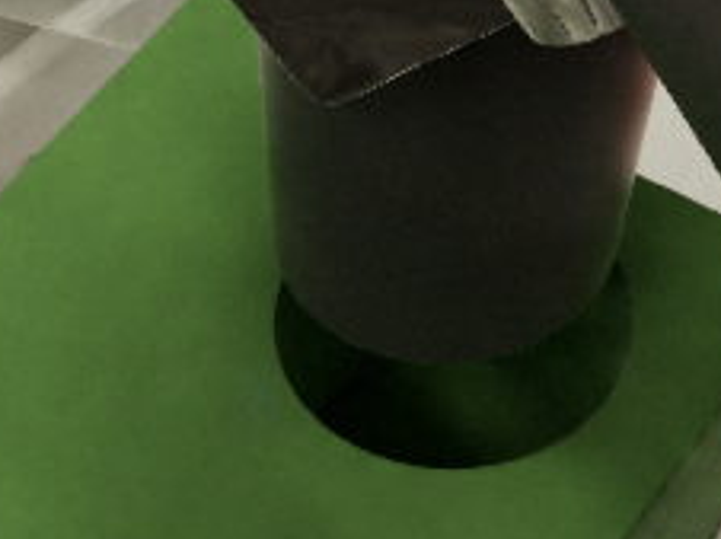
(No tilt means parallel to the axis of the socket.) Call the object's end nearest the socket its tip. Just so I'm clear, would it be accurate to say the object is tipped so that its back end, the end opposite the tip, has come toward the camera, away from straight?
No
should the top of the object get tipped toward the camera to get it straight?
yes
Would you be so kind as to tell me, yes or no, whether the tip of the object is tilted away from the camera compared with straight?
No
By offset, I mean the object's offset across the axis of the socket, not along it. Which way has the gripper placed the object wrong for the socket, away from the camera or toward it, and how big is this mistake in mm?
Away from the camera, 7.3 mm.
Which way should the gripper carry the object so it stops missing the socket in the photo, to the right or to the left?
It should carry it to the right.
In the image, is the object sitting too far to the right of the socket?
No
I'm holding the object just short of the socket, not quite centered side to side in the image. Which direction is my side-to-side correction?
Rightward.
